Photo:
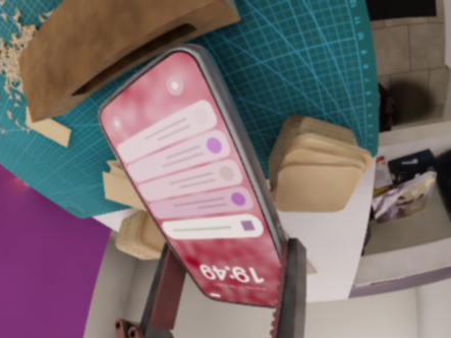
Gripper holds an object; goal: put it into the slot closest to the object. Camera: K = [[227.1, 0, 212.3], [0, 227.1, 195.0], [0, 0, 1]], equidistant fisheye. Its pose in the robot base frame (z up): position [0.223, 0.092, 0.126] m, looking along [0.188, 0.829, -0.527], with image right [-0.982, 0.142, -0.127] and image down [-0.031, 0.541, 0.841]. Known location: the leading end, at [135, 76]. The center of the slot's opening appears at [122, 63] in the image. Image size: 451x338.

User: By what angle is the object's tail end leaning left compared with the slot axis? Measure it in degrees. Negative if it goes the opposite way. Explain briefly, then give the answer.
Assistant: Leading end at [135, 76]
50 mm back along its center line: [181, 170]
If it were straight, that would be at [168, 176]
The difference has a component of 14.7 px right
At about 2.09 px/mm, that's 14.7 / 2.09 = 7.0 mm
Its tail end leans asin(7.0 / 50) = 8° that way, so its leading end points left
So: -8
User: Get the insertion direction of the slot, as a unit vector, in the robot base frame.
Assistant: [0.24, -0.81, -0.54]
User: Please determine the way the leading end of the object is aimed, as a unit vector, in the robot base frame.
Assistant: [0.36, -0.81, -0.46]
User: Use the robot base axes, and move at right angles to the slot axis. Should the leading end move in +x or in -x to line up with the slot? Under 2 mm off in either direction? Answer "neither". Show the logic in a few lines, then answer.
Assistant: Move right ≈ -3.8 mm, along [-0.86, 0.08, -0.50]
Move away from the camera ≈ -0.1 mm, along [0.45, 0.59, -0.67]
x: -3.8 × -0.86 + -0.1 × 0.45 = 3.2 mm
So: +x
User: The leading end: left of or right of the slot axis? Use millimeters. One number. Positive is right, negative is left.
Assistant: 3.8
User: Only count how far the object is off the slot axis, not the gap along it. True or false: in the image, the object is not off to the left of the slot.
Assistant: True
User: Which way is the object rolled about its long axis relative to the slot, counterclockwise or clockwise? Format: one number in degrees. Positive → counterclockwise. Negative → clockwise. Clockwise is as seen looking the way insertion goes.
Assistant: 10
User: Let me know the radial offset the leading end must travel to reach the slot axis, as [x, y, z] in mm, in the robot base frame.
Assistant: [3.2, -0.4, 2.0]
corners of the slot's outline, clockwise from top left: [69, 96], [187, 22], [199, 29], [85, 93]
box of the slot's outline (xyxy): [69, 22, 199, 96]
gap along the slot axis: 8.6 mm
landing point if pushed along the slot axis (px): [130, 60]
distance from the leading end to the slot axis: 3.8 mm
